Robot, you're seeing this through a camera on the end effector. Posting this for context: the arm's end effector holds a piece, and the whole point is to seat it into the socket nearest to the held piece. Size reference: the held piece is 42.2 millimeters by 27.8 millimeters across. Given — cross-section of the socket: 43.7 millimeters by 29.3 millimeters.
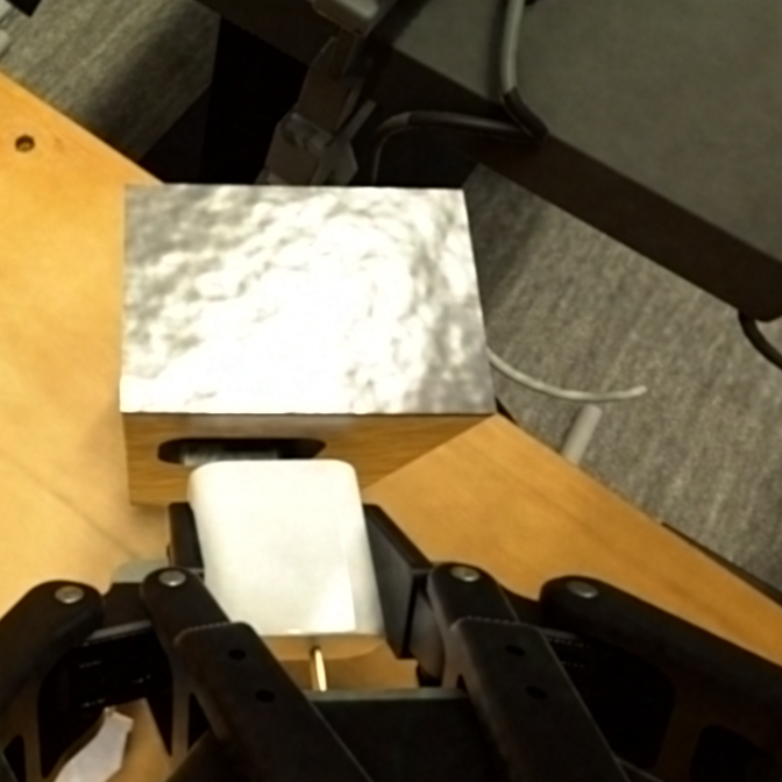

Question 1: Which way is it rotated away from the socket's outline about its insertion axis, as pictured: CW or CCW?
CCW
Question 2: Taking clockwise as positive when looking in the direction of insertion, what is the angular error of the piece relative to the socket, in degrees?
-2°
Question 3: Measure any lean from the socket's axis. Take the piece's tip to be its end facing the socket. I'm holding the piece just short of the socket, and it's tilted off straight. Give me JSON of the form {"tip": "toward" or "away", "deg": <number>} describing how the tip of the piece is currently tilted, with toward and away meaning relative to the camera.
{"tip": "away", "deg": 14}
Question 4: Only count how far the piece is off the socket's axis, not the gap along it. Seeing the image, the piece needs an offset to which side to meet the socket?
The left
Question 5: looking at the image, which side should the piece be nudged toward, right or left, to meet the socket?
left
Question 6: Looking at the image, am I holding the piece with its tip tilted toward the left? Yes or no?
Yes
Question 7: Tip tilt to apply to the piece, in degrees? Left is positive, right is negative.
-3°
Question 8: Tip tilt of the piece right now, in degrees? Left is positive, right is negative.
+3°
